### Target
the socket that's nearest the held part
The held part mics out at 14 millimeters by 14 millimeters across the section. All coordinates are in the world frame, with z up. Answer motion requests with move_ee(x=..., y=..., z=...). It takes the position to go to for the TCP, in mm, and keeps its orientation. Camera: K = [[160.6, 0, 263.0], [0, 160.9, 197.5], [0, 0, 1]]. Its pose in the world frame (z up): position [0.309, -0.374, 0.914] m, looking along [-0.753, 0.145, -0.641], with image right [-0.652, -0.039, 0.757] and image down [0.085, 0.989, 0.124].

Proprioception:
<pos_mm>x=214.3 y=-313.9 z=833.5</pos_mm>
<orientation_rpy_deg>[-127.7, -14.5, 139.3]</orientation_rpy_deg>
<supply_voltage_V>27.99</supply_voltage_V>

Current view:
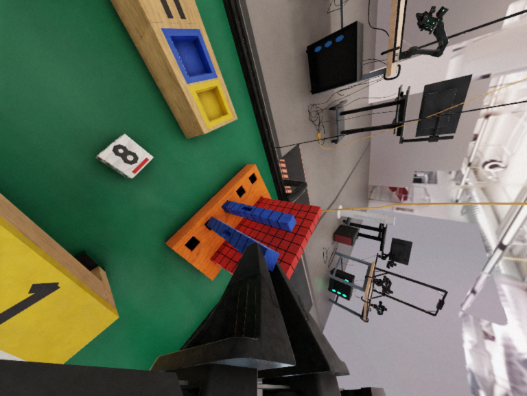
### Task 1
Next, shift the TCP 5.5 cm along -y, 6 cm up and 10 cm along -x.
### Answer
move_ee(x=114.3, y=-368.9, z=893.5)

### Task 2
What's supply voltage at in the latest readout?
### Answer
27.99 V
